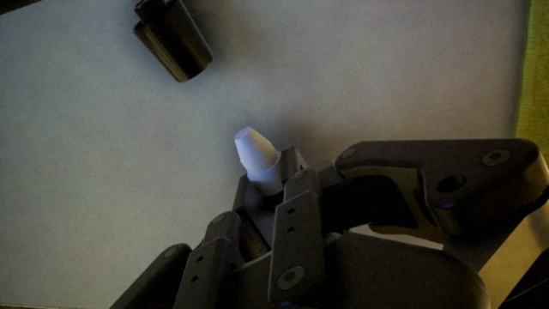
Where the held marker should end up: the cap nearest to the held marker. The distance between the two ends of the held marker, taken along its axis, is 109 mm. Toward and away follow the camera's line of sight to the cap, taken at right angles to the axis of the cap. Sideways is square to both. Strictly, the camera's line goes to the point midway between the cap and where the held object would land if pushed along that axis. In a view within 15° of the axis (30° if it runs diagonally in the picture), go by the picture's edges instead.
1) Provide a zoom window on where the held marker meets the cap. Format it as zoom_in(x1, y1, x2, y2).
zoom_in(110, 0, 310, 200)
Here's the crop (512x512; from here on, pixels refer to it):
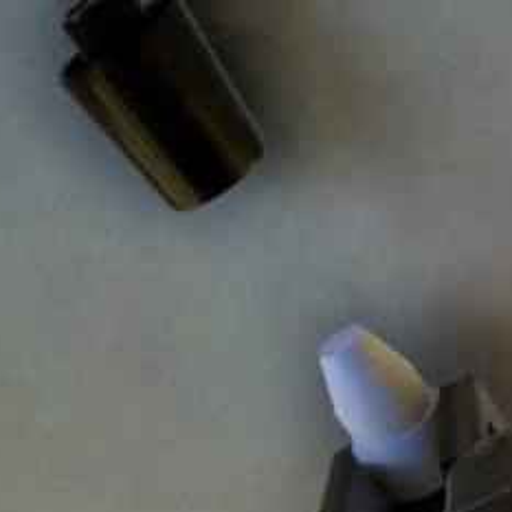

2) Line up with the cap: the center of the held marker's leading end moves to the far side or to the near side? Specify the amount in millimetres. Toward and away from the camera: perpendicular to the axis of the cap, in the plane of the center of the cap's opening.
3 mm to the far side

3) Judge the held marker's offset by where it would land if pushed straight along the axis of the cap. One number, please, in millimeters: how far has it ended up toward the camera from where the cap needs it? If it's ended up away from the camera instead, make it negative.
+3 mm

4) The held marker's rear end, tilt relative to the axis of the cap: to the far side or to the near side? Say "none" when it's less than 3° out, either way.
near side

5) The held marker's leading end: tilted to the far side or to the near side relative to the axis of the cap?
far side

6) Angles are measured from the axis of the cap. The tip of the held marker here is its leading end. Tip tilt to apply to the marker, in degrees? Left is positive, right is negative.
+1.5°

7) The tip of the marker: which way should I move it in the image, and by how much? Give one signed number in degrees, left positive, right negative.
1.5°
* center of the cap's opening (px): [218, 175]
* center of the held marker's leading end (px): [340, 341]
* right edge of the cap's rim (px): [260, 145]
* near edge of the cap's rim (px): [227, 188]
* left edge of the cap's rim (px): [176, 205]
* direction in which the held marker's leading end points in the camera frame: [-0.50, -0.75, -0.43]
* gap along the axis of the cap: 31 mm
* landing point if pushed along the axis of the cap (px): [222, 180]
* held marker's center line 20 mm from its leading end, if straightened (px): [404, 428]
